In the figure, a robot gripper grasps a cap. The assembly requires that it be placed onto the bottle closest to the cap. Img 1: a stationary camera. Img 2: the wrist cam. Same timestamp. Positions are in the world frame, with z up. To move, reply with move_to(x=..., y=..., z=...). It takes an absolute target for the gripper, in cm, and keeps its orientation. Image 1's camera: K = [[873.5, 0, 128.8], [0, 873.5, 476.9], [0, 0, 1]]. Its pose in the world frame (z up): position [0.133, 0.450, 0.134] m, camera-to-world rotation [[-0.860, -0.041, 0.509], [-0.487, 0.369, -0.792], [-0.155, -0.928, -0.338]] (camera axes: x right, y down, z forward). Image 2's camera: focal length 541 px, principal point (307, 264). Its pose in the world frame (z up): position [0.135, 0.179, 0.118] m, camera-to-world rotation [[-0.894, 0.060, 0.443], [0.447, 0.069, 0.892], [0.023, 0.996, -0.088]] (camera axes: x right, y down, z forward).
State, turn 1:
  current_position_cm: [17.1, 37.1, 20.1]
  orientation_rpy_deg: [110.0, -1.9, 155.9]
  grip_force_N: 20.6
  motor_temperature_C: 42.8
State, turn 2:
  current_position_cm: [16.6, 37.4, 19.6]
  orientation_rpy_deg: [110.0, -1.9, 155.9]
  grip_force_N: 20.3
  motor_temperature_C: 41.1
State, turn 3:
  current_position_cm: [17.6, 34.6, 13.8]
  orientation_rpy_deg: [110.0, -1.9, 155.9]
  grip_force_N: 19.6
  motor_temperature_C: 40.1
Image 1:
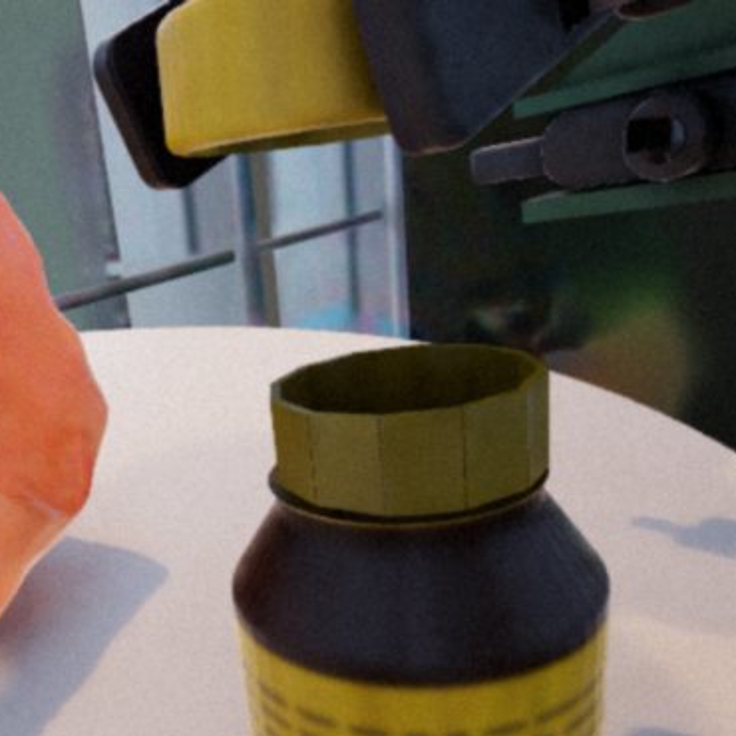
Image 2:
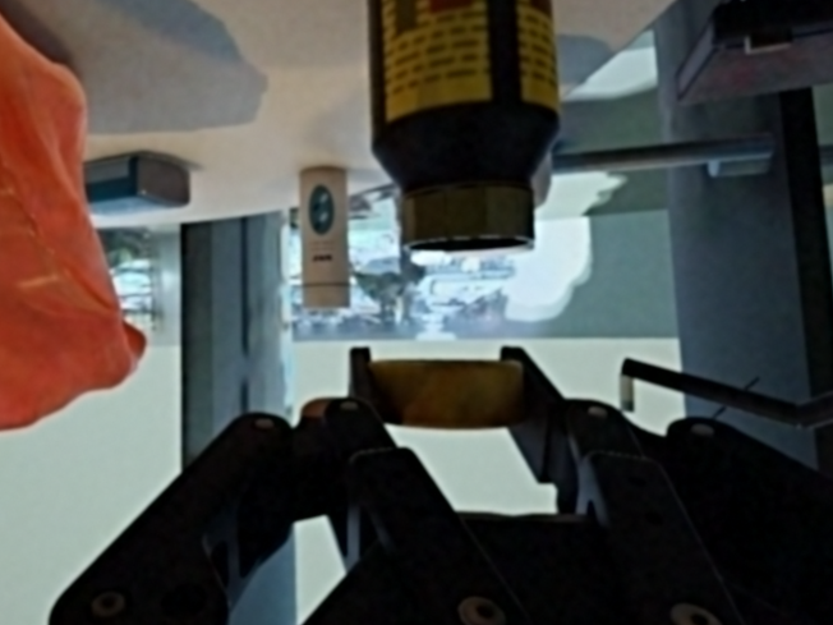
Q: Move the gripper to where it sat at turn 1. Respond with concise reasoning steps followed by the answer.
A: Now at [17.6, 34.6, 13.8]
Move by [-0.5, 2.5, 6.3]
x: 17.6 - 0.5 = 17.1
y: 34.6 + 2.5 = 37.1
z: 13.8 + 6.3 = 20.1
Final answer: move_to(x=17.1, y=37.1, z=20.1)

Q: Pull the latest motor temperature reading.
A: 40.1 C

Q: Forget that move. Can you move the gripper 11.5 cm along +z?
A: move_to(x=17.6, y=34.6, z=25.3)
